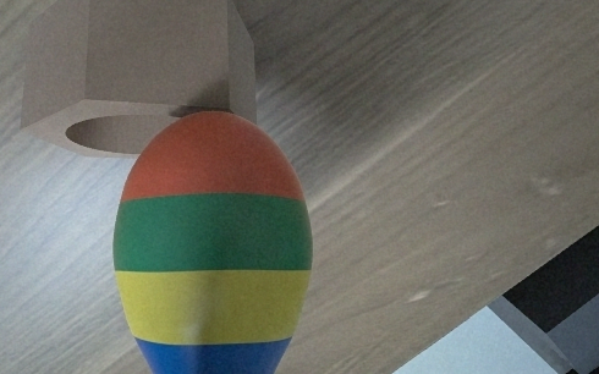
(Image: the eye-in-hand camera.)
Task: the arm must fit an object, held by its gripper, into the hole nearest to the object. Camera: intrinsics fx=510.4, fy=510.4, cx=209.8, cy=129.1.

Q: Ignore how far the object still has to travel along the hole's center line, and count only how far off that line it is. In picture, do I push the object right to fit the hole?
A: No
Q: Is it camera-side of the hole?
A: Yes.
